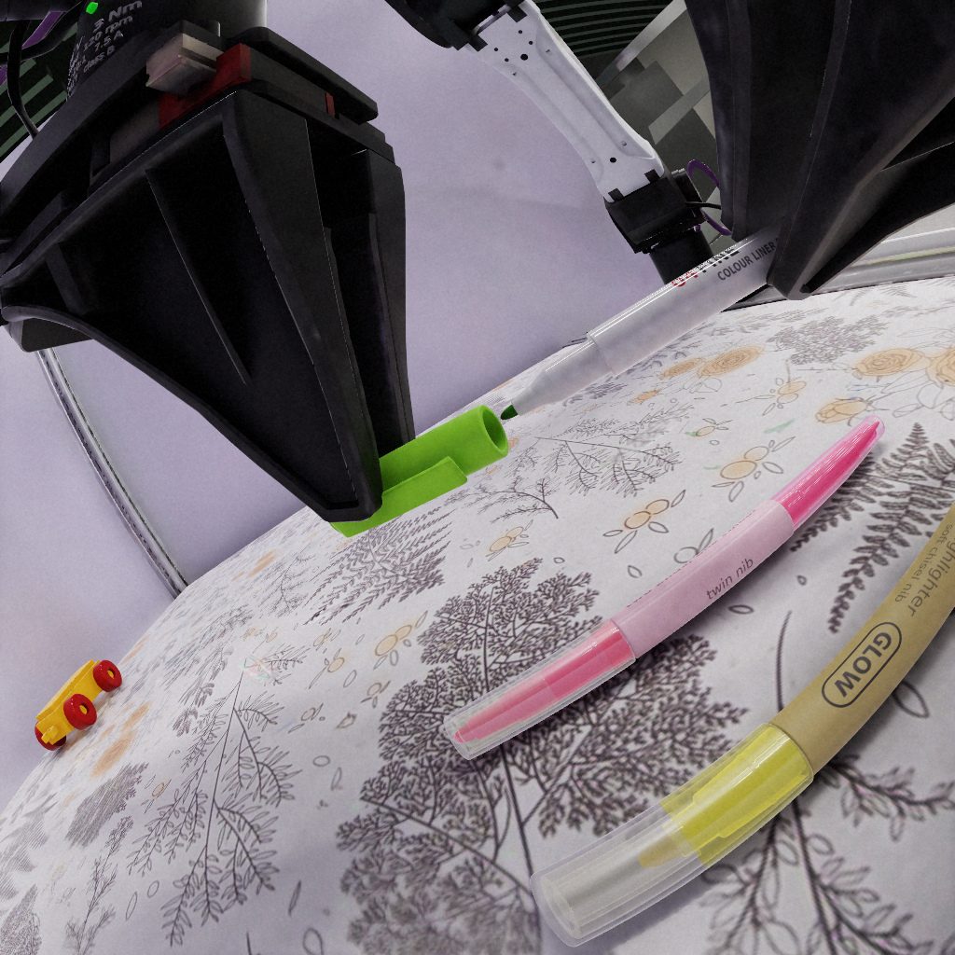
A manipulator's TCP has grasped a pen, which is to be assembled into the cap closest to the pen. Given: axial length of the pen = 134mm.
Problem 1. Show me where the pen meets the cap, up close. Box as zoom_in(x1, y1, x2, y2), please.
zoom_in(470, 290, 680, 500)
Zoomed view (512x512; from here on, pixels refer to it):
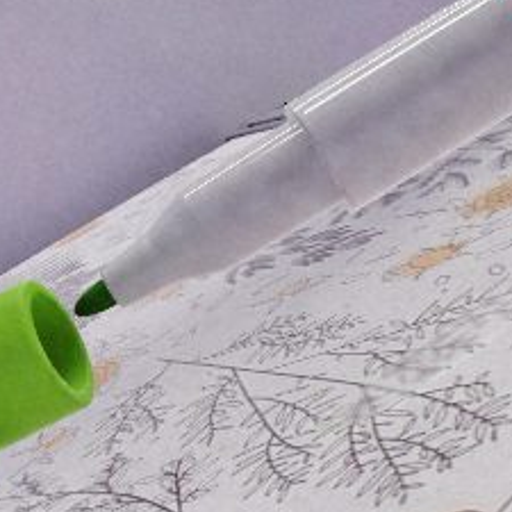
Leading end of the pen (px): (74, 313)
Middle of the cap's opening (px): (59, 342)
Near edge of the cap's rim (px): (43, 350)
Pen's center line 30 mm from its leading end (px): (383, 119)
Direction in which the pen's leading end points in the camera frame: [-0.83, 0.51, 0.23]
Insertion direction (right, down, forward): [-0.84, 0.39, 0.38]
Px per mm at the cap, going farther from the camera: 3.9
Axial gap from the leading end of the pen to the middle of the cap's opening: 0.6 mm
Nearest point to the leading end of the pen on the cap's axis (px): (66, 338)
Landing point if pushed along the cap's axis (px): (67, 316)
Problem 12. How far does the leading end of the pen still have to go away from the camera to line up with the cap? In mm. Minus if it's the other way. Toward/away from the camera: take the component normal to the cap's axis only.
-5.1
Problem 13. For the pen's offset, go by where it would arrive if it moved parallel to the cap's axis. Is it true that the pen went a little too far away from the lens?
Yes
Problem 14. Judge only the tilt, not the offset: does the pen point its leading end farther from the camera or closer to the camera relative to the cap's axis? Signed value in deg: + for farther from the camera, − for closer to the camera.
-9
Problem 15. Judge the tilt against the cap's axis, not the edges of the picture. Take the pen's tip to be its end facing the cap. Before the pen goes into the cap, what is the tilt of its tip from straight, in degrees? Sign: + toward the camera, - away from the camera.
+9°
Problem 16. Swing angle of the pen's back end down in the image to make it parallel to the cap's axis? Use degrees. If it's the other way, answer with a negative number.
6
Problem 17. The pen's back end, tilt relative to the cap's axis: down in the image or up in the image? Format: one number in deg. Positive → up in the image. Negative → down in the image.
6
